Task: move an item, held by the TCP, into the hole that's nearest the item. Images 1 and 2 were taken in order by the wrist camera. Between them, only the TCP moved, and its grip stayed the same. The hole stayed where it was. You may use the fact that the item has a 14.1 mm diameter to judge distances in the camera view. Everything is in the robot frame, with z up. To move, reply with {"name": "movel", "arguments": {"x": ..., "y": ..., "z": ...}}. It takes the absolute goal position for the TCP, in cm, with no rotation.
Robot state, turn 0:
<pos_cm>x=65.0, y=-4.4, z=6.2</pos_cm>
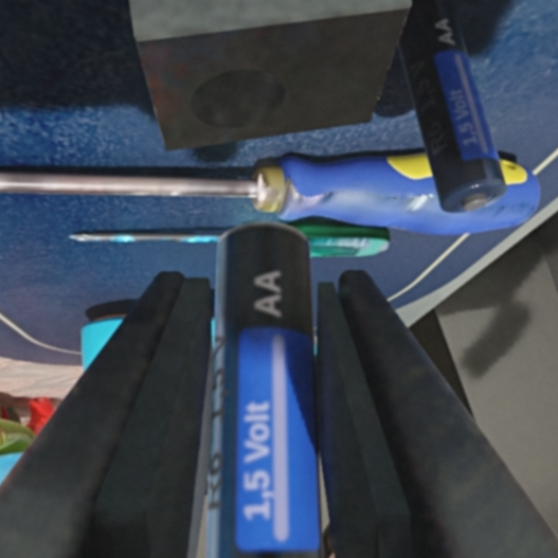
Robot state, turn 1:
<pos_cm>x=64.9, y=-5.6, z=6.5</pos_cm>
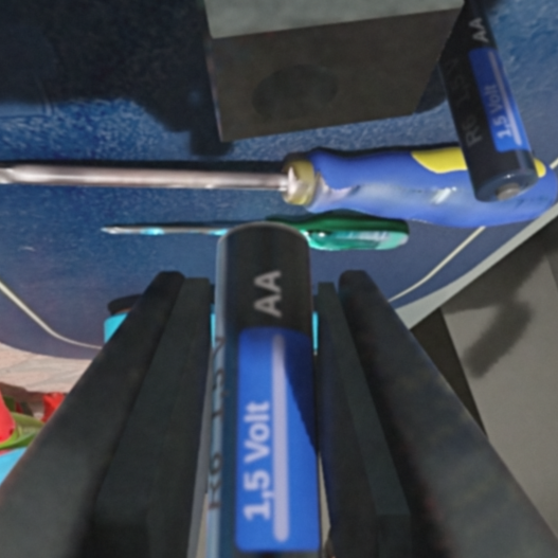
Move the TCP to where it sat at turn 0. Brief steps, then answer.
Now at x=64.9, y=-5.6, z=6.5
Move by x=0.1, y=1.2, z=-0.3
x: 64.9 + 0.1 = 65.0
y: -5.6 + 1.2 = -4.4
z: 6.5 - 0.3 = 6.2
Answer: {"name": "movel", "arguments": {"x": 65.0, "y": -4.4, "z": 6.2}}

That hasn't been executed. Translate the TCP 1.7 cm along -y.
{"name": "movel", "arguments": {"x": 64.9, "y": -7.3, "z": 6.5}}
